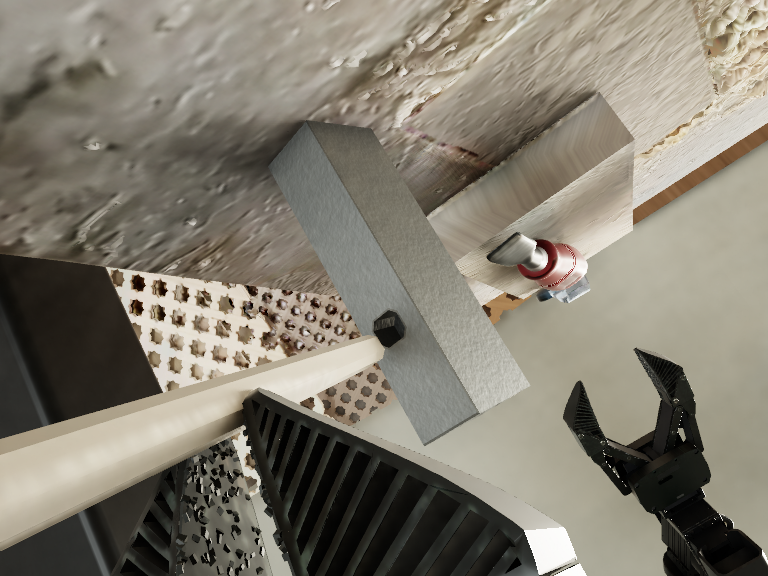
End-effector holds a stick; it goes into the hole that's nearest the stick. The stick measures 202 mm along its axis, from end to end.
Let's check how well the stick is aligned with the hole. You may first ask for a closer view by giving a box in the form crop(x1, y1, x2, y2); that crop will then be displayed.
crop(230, 230, 440, 440)
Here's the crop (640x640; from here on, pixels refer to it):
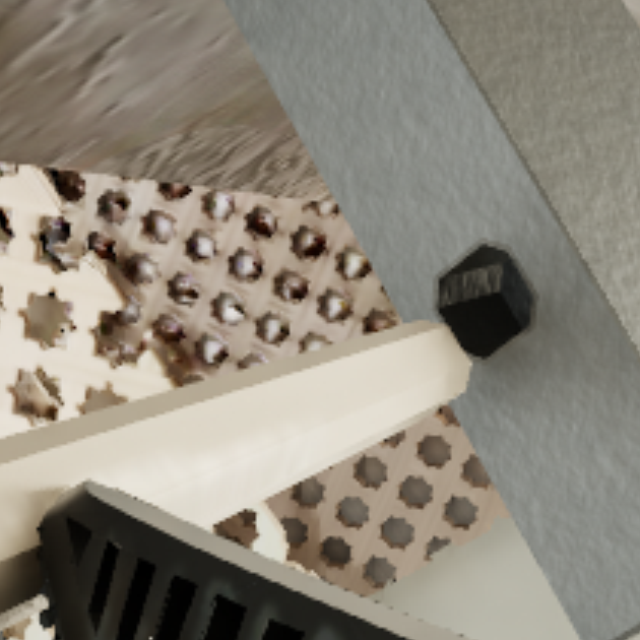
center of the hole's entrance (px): [483, 301]
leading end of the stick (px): [418, 371]
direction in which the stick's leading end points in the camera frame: [0.21, 0.01, 0.98]

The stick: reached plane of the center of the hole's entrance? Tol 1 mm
no
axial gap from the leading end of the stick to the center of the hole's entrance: 14.0 mm
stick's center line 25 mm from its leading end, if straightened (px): [248, 424]
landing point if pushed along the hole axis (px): [499, 346]

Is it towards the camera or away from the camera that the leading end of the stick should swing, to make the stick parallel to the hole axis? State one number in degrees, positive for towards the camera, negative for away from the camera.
26

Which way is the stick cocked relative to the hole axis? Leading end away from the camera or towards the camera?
away
